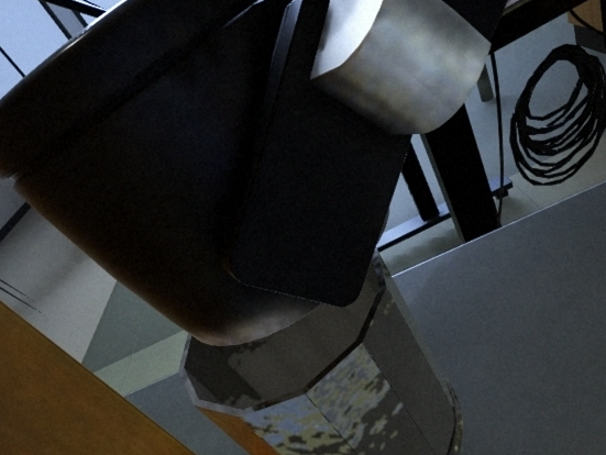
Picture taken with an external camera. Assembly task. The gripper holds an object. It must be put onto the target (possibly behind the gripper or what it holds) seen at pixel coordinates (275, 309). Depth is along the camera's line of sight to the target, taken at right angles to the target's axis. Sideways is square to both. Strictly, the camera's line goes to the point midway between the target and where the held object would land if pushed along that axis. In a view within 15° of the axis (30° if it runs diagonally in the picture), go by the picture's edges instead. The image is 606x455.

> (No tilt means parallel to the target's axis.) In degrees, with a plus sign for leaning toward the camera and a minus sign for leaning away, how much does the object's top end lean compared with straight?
-5°
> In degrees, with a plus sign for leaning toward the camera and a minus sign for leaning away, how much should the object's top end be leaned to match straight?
+5°
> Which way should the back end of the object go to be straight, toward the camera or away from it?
Toward the camera, by 5°.
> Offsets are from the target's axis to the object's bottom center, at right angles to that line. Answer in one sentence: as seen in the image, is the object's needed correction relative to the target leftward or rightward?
Its needed correction is leftward.
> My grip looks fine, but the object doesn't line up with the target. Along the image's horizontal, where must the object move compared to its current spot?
To the left of it.
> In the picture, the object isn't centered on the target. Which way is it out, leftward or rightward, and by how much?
Rightward, 8.3 mm
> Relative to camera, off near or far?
Far
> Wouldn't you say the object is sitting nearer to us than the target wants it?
No
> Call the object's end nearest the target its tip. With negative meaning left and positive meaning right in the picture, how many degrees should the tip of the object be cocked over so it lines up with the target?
-2°
